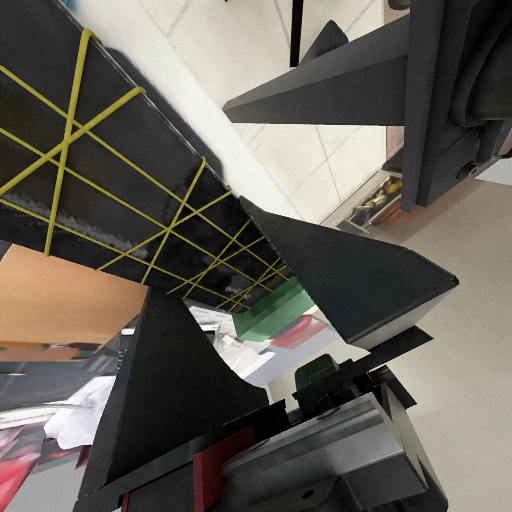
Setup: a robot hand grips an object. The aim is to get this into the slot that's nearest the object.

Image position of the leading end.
[268, 290]

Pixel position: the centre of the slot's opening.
[279, 291]

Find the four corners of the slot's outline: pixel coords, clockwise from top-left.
[248, 309], [308, 262], [316, 271], [252, 319]

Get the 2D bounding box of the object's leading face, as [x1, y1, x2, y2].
[244, 269, 295, 310]

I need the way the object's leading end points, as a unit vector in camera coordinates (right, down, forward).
[0.57, 0.46, 0.68]

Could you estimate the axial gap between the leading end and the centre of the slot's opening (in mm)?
7.6 mm

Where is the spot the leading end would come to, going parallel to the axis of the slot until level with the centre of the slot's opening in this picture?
[272, 293]

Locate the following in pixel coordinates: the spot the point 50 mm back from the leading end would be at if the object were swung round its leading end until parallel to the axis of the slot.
[233, 270]

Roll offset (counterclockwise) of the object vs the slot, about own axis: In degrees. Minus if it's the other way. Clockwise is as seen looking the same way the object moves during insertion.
-1

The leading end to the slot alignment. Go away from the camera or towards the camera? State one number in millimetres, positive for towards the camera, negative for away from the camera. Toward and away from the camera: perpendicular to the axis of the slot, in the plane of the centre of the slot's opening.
6.4

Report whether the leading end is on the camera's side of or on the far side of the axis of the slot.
far side

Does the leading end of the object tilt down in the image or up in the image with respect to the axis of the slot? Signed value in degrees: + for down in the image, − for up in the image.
0

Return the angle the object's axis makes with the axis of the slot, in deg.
0 deg
